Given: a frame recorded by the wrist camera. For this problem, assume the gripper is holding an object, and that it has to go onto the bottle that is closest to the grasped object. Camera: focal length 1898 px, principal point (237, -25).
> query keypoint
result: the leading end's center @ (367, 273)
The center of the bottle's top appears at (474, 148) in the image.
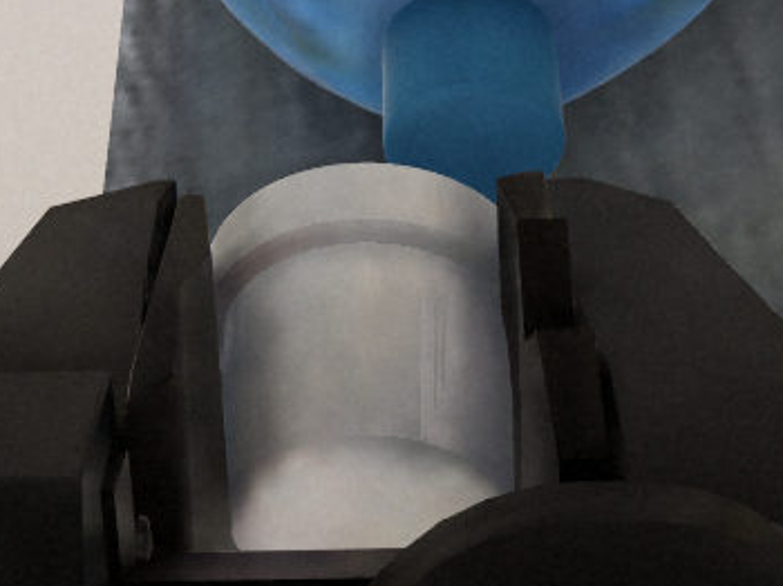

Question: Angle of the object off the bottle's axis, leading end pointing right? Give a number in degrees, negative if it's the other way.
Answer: -0.2
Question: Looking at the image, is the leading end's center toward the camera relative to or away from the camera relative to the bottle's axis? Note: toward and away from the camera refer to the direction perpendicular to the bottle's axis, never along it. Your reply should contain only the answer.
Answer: Toward
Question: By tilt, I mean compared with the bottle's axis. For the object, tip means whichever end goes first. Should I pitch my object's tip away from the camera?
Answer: No.
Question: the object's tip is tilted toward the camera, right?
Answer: no
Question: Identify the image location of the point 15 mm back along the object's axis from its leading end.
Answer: (368, 429)
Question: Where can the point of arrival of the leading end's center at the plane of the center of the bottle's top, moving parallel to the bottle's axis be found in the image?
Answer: (366, 127)
